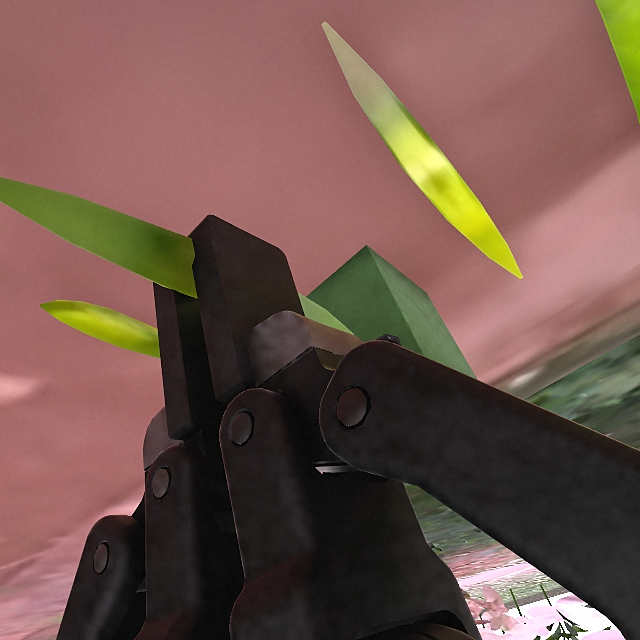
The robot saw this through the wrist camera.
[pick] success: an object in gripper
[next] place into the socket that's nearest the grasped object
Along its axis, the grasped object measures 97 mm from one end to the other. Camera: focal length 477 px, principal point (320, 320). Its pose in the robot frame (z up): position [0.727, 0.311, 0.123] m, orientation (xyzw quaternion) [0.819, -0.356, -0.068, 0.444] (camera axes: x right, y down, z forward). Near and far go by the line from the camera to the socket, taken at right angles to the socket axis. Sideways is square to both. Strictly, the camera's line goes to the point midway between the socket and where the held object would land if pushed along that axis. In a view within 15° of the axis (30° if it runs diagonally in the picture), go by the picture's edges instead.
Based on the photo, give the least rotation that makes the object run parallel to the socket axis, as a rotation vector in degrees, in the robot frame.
[-7, 0, 0]
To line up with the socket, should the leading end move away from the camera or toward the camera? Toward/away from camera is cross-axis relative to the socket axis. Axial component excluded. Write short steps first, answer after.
Leading end at (353, 335), socket at (384, 353)
Gap along the axis ≈ 18.5 mm
Pushed straight in, it lands at (388, 355)
Its miss has a component of 4.3 px toward the camera
Scale that way ≈ 2.52 px/mm
Offset = 4.3 / 2.52 = 1.7 mm
Final answer: away
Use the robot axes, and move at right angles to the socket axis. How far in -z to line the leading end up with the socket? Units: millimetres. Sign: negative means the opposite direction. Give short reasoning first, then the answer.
Move down in the image ≈ 0.1 mm, along [-0.82, 0.00, 0.58]
Move away from the camera ≈ 1.7 mm, along [-0.58, 0.00, -0.82]
z: 0.1 × 0.58 + 1.7 × -0.82 = -1.3 mm
Final answer: 1.3
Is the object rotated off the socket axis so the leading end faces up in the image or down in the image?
up
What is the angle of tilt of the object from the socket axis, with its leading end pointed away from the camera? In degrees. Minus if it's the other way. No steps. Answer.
5
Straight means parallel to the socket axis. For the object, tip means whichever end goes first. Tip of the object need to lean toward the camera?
Yes
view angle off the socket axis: 39 degrees
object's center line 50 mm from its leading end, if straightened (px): (215, 259)
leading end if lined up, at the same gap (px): (349, 333)
